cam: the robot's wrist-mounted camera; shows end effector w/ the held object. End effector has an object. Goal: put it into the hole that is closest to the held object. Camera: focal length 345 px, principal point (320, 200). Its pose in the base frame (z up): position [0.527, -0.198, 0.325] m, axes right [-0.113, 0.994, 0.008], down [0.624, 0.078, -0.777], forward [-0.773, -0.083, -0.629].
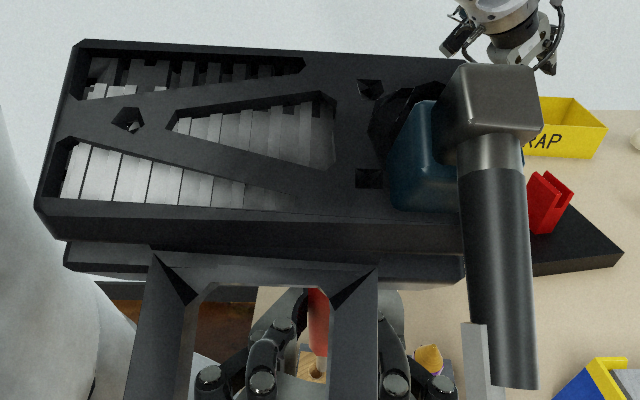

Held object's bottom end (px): (322, 366)
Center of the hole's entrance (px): (316, 370)
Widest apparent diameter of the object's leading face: 12 px
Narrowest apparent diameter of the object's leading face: 12 px
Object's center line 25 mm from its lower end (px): (322, 352)
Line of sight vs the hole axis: 25 degrees
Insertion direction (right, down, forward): [-0.01, 0.78, 0.63]
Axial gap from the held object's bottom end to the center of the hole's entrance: 25.3 mm
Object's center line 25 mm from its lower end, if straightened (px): (322, 349)
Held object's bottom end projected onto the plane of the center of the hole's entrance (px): (321, 381)
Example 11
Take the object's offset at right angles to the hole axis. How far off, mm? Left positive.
-4.4 mm
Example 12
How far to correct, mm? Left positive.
4.4 mm
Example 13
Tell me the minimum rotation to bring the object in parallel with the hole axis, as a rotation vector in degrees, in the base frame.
[1, -5, 0]
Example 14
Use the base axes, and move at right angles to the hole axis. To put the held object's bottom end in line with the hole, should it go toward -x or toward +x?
-x
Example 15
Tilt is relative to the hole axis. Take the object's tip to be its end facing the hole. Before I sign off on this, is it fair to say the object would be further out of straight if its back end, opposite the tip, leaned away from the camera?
No
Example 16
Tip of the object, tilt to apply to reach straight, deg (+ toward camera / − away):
5°
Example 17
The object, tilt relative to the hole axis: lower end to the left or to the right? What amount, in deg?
0 degrees
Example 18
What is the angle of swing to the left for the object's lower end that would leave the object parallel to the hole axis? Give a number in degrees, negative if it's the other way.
0
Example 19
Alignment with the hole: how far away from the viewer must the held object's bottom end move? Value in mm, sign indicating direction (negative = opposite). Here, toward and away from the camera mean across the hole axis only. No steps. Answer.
8.3
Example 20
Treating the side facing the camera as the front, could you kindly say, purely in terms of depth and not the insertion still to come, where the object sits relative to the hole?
In front of it
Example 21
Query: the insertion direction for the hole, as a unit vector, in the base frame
[0.00, 0.00, -1.00]
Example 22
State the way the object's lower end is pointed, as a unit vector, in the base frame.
[-0.09, -0.02, -1.00]
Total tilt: 5 degrees
